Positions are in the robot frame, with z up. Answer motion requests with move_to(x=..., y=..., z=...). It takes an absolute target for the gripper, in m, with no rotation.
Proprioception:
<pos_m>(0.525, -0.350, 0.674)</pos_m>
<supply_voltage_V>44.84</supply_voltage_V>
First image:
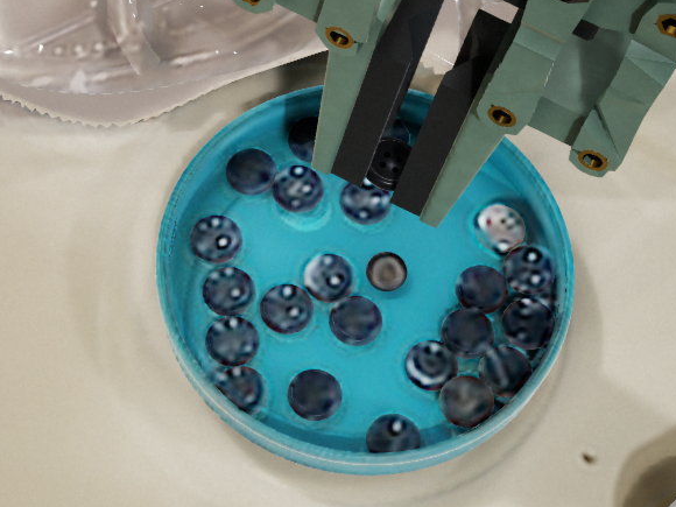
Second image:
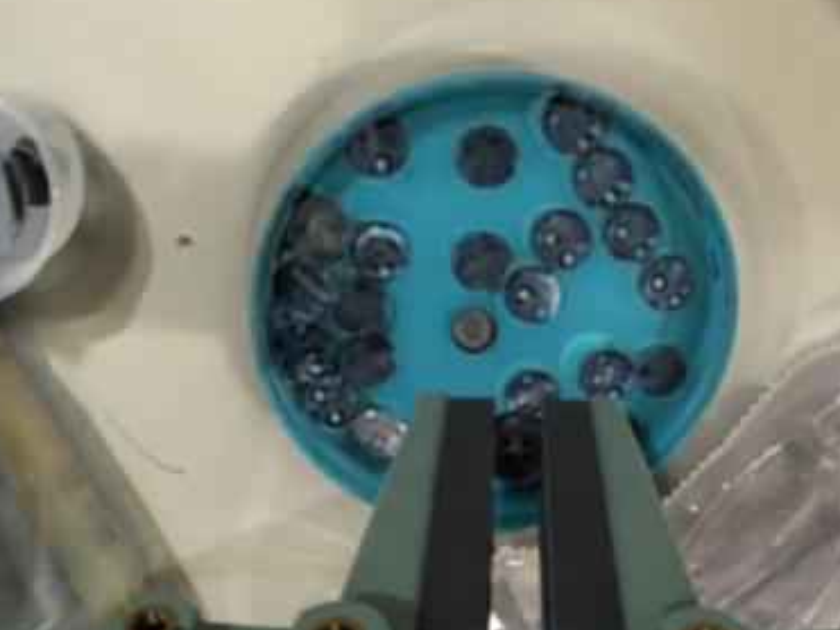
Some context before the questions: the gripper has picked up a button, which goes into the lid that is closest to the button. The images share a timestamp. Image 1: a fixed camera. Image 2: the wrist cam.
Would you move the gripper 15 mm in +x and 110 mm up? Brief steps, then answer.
Now at (0.525, -0.350, 0.674)
Move by (0.015, 0.000, 0.110)
x: 0.525 + 0.015 = 0.540
y: -0.350 + 0.000 = -0.350
z: 0.674 + 0.110 = 0.784
Answer: move_to(x=0.540, y=-0.350, z=0.784)
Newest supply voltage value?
44.84 V
